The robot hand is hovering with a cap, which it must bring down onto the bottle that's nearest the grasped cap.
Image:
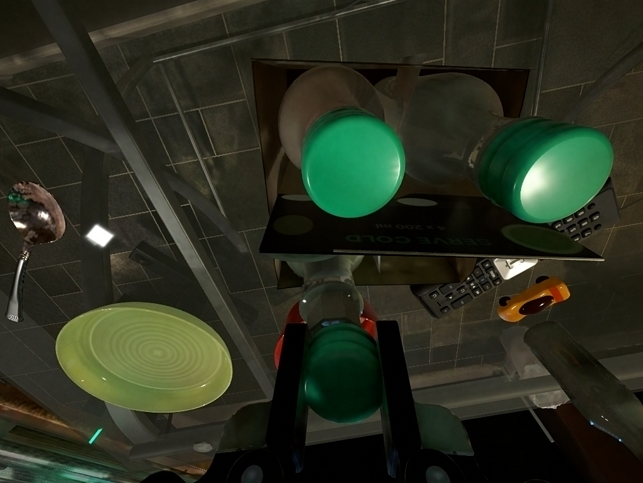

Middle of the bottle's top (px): (334, 337)
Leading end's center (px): (343, 355)
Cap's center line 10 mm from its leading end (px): (343, 374)
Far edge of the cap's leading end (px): (345, 387)
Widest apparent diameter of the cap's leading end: 73 px
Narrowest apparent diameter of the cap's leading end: 65 px
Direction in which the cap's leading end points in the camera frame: [0.07, -0.20, 0.98]
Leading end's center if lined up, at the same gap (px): (336, 349)
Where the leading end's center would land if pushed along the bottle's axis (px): (341, 343)
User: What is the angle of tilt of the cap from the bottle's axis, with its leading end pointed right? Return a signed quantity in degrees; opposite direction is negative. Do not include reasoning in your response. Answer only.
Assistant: +4
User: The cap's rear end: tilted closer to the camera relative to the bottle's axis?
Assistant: Yes
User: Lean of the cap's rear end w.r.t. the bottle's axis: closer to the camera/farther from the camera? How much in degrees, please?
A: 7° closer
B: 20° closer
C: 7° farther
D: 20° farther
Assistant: B
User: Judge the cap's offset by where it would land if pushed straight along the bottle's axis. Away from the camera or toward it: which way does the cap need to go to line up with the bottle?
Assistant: toward
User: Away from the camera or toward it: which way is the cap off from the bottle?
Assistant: away
